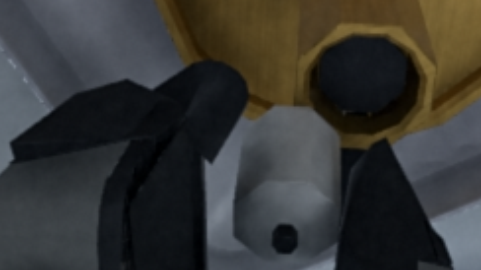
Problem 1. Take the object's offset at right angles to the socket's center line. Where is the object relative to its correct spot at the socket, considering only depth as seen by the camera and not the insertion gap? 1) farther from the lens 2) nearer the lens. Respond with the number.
1
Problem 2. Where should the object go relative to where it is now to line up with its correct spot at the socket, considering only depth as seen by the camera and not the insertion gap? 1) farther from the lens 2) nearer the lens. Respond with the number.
2
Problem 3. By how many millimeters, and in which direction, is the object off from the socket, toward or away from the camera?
8.5 mm away from the camera
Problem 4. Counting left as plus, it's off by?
12.3 mm
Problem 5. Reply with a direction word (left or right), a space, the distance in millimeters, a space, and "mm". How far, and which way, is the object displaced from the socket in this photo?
left 12.3 mm
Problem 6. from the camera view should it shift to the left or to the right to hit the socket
to the right
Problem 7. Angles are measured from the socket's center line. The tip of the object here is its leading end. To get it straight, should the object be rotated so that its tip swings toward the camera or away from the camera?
Away from the camera
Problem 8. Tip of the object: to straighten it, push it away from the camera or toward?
Away
